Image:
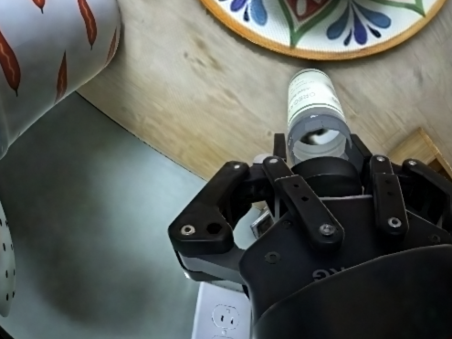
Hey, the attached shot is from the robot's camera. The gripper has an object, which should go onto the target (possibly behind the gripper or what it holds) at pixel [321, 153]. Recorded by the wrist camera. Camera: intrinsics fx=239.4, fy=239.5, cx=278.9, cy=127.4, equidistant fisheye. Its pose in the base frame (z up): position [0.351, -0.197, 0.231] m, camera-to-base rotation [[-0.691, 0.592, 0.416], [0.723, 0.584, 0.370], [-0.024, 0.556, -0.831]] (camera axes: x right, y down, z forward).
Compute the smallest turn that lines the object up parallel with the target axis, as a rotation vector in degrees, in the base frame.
[5, -2, 0]
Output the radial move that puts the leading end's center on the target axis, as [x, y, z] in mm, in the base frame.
[-7.9, -5.2, 0.0]
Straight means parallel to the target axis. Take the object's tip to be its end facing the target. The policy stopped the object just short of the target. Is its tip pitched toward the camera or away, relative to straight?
Its tip is pitched toward the camera.
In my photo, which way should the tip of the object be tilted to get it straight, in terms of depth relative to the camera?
Away from the camera
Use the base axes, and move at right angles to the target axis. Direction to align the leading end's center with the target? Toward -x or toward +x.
-x
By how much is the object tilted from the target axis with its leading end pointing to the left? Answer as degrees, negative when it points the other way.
+1
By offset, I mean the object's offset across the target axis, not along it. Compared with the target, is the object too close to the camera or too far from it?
Too far
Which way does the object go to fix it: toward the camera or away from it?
Toward the camera, 8.7 mm.
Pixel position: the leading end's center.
(320, 183)
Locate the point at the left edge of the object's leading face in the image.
(282, 189)
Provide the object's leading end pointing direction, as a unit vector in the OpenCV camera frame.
[-0.02, -0.62, 0.78]
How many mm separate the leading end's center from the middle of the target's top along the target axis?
18.9 mm
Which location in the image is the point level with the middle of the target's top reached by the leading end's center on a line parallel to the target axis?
(317, 163)
